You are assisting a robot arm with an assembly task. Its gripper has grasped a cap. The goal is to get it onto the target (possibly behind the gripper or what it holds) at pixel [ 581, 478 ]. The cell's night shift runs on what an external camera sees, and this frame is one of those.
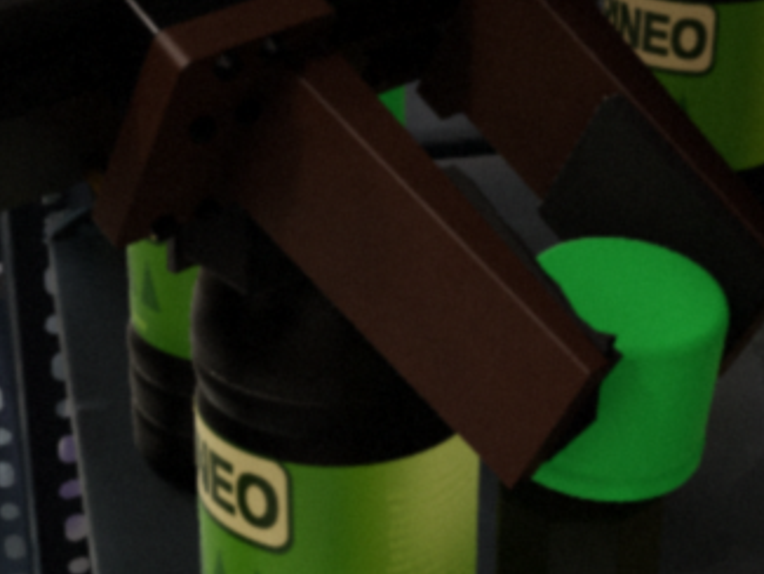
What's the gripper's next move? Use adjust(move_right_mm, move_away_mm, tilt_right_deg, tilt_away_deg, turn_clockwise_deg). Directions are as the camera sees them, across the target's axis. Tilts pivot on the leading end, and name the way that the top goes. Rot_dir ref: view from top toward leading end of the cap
adjust(-1.7, -2.3, -7, 5, 0)
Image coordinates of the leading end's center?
(595, 435)
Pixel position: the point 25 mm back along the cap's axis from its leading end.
(626, 290)
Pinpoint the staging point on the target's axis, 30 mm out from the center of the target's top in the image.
(592, 293)
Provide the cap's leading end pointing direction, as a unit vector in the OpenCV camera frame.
[-0.07, 0.77, 0.64]
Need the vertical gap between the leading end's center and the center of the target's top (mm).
6.0 mm
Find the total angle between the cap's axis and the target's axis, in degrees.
8°
